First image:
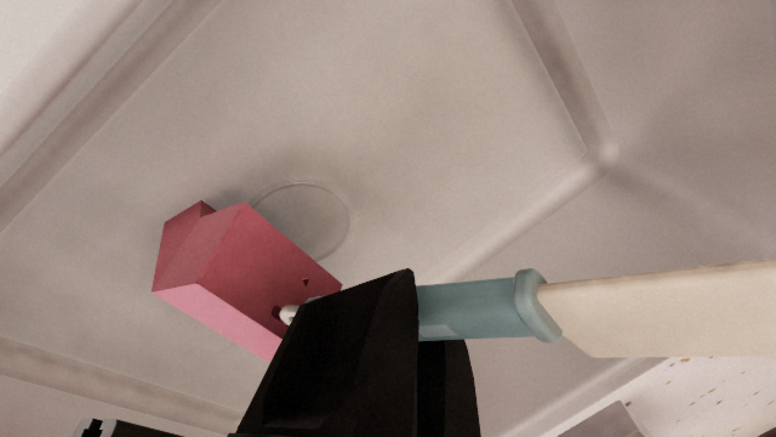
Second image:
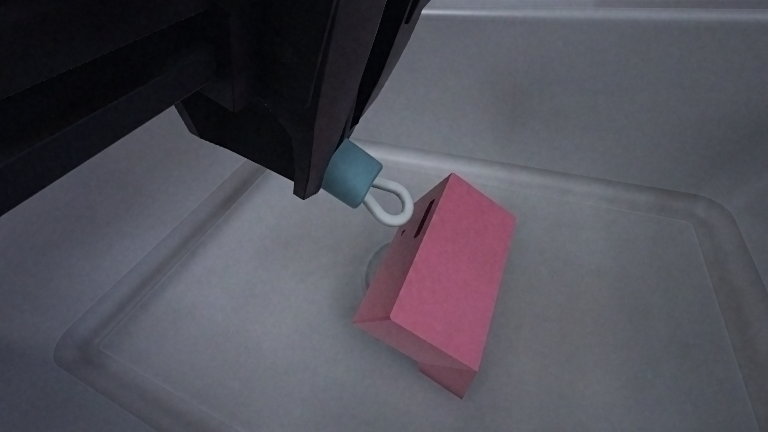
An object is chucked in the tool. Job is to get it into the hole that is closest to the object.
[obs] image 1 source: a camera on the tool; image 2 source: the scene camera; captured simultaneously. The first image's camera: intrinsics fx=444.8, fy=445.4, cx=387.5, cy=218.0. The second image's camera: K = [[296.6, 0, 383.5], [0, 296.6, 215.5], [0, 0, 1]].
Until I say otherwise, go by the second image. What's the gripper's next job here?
Move the object 1.7 mm toward the top of the picture and 3.6 mm to the far side. Then slide it straight in.
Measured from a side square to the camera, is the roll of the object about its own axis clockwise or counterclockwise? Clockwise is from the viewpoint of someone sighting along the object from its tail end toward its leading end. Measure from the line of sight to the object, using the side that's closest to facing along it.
Counterclockwise
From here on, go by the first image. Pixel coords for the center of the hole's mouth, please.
(289, 320)
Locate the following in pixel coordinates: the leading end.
(287, 320)
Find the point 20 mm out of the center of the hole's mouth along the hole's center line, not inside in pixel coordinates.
(339, 316)
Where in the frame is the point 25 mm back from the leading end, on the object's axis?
(354, 316)
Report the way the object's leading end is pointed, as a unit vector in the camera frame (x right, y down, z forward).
[-0.78, 0.18, 0.60]
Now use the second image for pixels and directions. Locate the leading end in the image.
(410, 216)
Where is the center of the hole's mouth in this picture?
(424, 218)
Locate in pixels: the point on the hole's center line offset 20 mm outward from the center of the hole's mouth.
(362, 176)
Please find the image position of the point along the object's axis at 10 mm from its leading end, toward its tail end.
(378, 195)
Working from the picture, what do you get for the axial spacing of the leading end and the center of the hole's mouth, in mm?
4.2 mm
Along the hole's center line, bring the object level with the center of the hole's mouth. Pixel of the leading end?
(423, 225)
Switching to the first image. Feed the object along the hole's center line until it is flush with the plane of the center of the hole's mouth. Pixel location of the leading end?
(277, 321)
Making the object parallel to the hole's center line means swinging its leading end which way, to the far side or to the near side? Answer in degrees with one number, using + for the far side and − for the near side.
-1
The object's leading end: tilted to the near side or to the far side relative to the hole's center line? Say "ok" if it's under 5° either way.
ok
